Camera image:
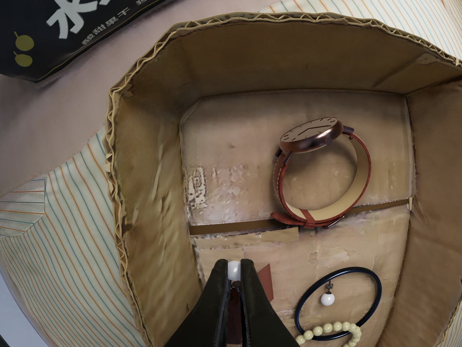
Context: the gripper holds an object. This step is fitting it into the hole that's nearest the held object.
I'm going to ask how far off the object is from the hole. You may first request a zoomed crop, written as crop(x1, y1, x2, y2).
crop(170, 240, 270, 340)
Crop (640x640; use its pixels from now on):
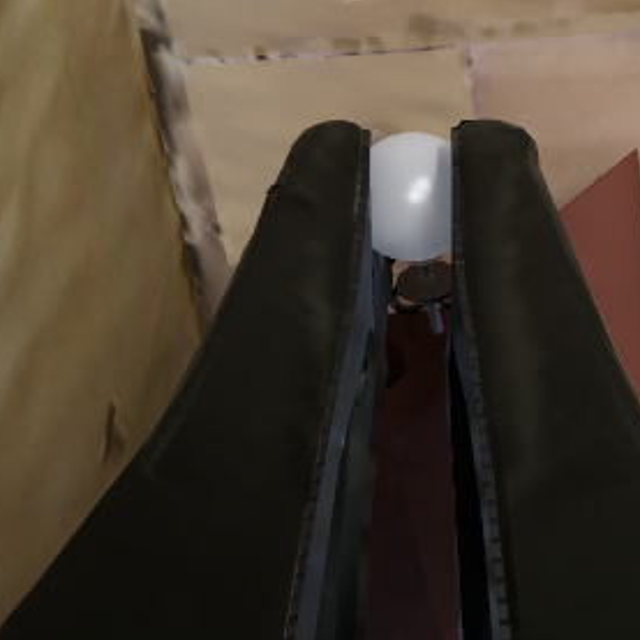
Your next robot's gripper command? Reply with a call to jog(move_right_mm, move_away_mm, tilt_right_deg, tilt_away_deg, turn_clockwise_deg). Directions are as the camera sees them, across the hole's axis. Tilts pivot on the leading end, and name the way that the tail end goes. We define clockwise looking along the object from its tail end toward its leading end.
jog(-6.6, 2.3, -1, 6, 0)
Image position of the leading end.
[437, 332]
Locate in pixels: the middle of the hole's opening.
[356, 367]
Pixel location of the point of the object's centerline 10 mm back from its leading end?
[419, 234]
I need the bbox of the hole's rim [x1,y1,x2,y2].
[305, 336, 408, 399]
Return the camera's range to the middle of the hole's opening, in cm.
11.5 cm
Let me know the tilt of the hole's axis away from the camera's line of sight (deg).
53
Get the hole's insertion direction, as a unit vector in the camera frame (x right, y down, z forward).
[0.17, 0.98, 0.09]
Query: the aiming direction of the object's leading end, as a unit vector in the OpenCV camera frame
[0.15, 0.97, 0.19]
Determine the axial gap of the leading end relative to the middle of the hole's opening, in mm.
3.5
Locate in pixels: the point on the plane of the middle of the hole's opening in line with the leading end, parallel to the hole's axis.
[444, 367]
